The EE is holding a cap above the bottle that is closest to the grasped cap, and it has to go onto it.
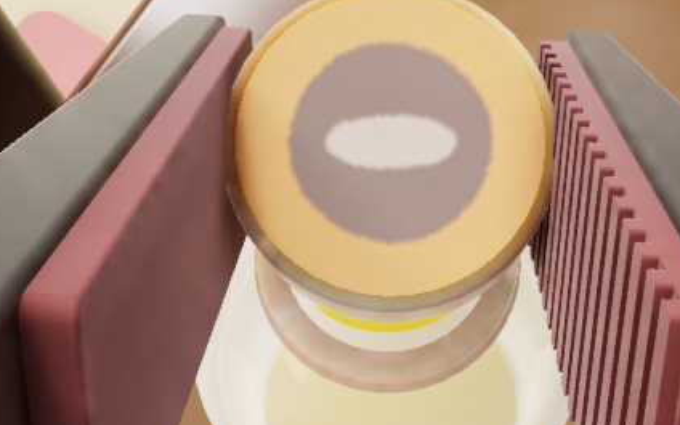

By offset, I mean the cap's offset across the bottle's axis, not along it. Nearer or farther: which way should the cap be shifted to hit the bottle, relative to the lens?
Nearer

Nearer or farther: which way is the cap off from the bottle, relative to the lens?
Farther

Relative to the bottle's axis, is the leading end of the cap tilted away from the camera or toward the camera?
away

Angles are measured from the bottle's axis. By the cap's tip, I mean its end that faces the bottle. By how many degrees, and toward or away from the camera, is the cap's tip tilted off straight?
9 degrees, away from the camera.
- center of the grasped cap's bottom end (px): (391,170)
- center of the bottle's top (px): (388,249)
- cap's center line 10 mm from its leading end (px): (391,150)
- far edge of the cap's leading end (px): (390,20)
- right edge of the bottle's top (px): (519,248)
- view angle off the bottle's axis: 16°

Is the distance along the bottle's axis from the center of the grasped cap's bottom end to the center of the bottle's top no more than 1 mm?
no
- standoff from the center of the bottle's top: 24.4 mm
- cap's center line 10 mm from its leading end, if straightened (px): (391,135)
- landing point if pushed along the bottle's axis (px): (391,235)
